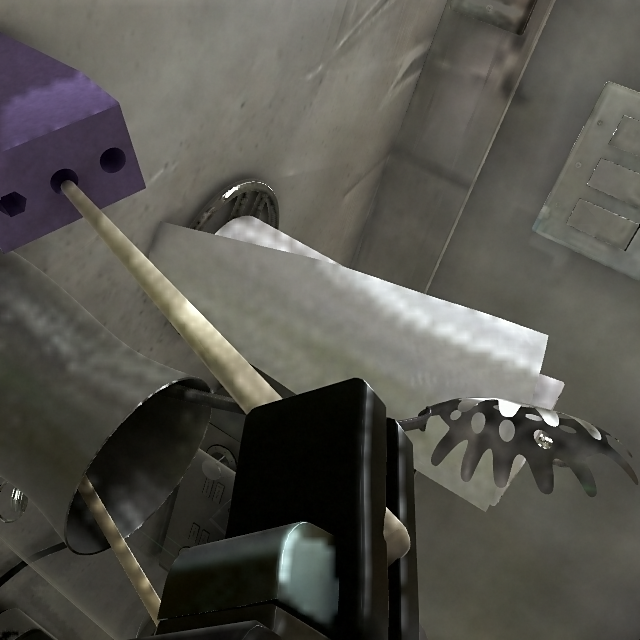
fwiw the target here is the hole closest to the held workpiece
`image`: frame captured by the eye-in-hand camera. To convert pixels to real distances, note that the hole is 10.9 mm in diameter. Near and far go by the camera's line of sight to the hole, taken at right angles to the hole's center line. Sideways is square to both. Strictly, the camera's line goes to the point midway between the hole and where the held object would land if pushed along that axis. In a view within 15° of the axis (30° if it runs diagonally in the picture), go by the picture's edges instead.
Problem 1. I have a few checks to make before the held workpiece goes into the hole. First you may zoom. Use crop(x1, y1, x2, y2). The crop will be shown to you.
crop(10, 150, 110, 250)
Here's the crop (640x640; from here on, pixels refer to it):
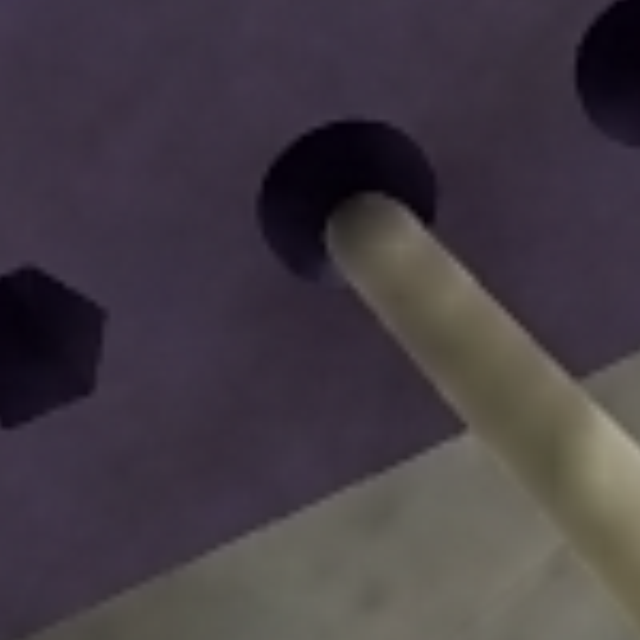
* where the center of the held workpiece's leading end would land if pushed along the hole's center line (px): (361, 226)
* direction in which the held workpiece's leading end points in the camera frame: [-0.49, -0.37, 0.79]
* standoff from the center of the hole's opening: 1 mm
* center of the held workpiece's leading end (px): (367, 232)
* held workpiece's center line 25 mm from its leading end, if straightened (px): (537, 418)

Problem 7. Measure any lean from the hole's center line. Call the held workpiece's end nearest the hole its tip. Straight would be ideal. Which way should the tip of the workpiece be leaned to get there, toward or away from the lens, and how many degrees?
Toward the lens, 17°

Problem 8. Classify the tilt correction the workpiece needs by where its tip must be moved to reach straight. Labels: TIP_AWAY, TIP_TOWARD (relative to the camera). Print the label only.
TIP_TOWARD
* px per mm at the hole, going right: 16.6
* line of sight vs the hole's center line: 32°
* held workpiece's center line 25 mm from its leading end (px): (452, 327)
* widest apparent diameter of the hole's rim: 182 px
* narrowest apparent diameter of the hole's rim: 161 px
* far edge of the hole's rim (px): (404, 263)
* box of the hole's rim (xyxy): [258, 118, 437, 286]

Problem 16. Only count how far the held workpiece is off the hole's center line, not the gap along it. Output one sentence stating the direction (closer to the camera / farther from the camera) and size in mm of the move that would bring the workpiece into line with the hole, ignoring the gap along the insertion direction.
Move it 2 mm closer to the camera.
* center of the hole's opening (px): (349, 203)
